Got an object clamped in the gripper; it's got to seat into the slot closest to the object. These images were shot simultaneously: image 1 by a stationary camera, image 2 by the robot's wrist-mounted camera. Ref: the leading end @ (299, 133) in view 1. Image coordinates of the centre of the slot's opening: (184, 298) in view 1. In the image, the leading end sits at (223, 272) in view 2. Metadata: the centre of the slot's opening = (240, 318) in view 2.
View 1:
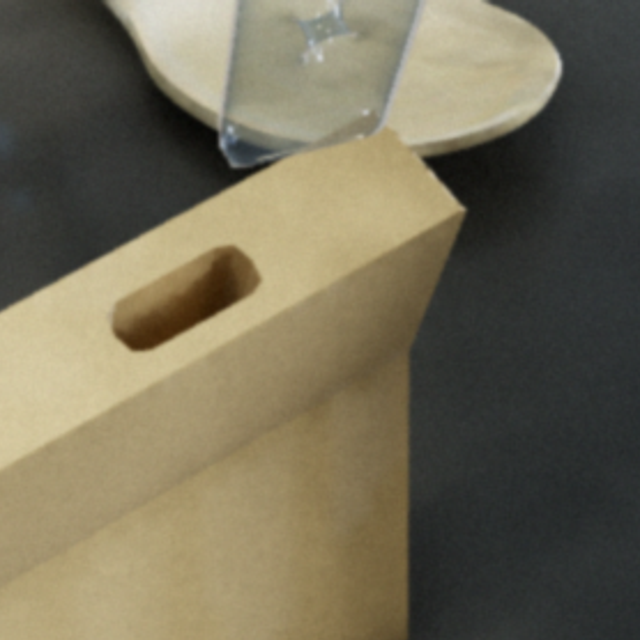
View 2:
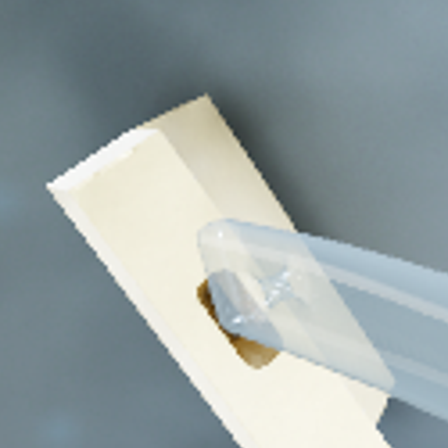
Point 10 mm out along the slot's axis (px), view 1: (194, 246)
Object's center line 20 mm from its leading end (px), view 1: (328, 26)
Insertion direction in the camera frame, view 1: [0.02, 0.46, 0.89]
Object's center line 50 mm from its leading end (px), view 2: (370, 310)
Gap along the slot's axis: 20.2 mm
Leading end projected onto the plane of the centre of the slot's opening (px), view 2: (196, 263)
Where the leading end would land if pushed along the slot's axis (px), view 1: (270, 246)

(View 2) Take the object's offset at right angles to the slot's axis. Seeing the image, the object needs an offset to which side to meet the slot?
The right

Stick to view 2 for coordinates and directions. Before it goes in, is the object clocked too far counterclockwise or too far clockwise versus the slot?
clockwise

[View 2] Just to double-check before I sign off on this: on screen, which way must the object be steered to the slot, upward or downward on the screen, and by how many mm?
Downward, 8.8 mm

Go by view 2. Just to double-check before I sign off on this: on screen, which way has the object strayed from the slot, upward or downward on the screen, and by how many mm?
Upward, 8.8 mm

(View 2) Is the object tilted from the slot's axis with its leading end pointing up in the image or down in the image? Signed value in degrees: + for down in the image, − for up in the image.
-1.3

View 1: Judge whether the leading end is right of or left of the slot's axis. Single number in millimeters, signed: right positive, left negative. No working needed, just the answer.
+7.5

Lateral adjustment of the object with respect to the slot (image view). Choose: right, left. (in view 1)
Left
